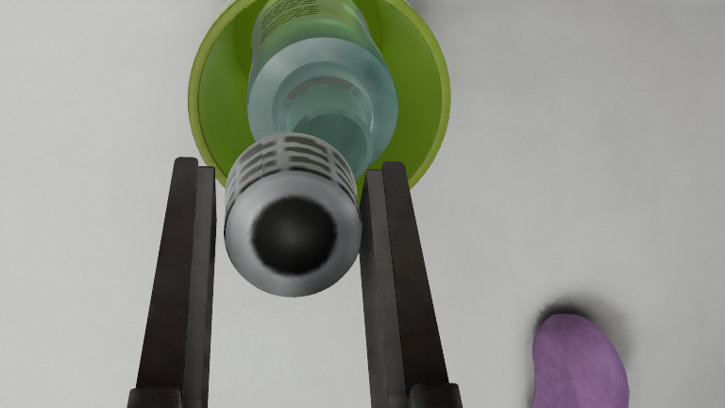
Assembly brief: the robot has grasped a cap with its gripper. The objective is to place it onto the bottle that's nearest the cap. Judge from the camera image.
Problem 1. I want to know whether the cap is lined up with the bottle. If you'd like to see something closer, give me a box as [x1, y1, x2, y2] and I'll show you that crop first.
[100, 20, 410, 330]
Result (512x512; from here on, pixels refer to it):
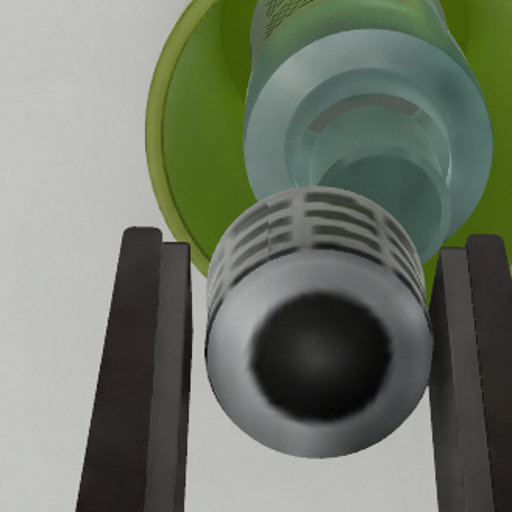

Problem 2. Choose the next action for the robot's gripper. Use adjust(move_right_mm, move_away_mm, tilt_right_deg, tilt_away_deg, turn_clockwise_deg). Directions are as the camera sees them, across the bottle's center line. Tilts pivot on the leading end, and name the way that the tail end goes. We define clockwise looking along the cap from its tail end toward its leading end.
adjust(10.1, -0.8, -1, 4, 0)

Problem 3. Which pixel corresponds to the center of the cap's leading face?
(316, 291)

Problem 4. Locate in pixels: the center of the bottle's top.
(381, 213)

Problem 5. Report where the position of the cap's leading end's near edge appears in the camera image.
(300, 187)

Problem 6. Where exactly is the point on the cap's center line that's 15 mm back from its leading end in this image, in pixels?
(319, 332)

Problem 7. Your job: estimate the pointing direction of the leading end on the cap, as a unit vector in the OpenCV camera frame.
[-0.10, -0.32, 0.94]

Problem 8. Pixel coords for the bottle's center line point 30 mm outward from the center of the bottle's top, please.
(398, 295)

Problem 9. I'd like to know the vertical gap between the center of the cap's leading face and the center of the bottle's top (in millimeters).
24

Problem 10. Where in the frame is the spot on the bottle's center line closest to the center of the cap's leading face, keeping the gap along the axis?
(394, 275)

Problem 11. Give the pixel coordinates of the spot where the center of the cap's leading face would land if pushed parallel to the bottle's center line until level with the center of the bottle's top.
(311, 227)

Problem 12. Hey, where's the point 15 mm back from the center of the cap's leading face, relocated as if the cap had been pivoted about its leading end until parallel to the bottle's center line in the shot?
(319, 341)
